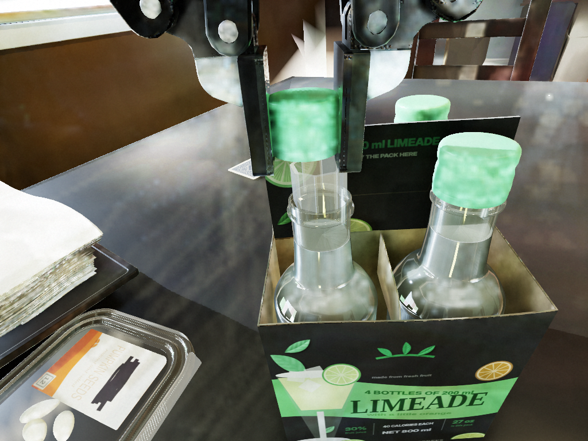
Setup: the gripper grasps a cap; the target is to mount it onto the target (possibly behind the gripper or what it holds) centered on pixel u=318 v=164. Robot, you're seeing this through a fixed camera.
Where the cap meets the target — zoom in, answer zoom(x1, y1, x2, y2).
zoom(220, 70, 370, 220)
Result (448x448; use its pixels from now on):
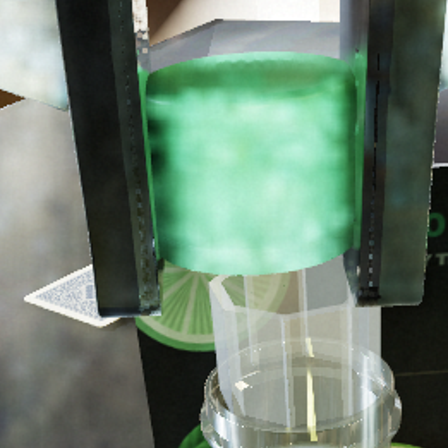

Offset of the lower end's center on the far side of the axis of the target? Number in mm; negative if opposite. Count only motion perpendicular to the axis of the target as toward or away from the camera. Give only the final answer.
4.0
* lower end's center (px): (254, 235)
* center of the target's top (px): (293, 281)
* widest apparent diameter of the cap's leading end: 210 px
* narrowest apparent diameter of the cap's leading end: 75 px
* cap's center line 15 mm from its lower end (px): (249, 106)
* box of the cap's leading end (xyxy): [150, 200, 360, 276]
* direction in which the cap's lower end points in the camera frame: [0.06, 0.84, 0.54]
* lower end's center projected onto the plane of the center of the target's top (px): (257, 270)
